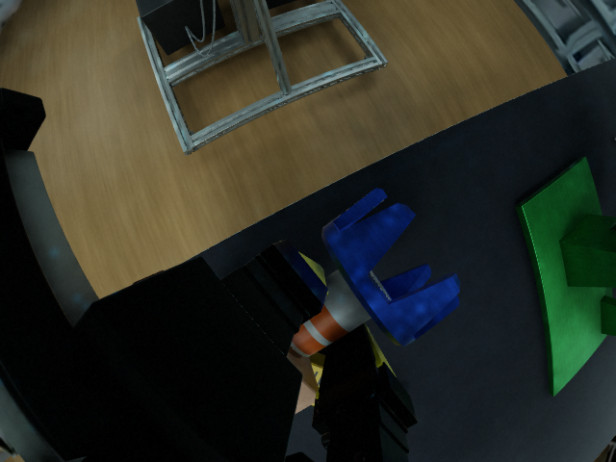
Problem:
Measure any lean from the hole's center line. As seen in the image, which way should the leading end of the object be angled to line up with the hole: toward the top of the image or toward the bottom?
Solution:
bottom
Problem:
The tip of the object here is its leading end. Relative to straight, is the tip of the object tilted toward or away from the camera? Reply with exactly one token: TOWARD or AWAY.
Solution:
AWAY
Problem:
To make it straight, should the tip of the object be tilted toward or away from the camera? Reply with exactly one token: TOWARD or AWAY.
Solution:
TOWARD
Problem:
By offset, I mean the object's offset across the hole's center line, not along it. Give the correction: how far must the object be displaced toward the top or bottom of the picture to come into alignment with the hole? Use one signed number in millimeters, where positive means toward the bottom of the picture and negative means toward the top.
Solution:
-3 mm
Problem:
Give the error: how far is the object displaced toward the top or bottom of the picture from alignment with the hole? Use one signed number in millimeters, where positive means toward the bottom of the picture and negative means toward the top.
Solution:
+3 mm
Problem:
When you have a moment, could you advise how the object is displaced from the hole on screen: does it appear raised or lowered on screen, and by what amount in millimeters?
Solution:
Lowered, 3 mm
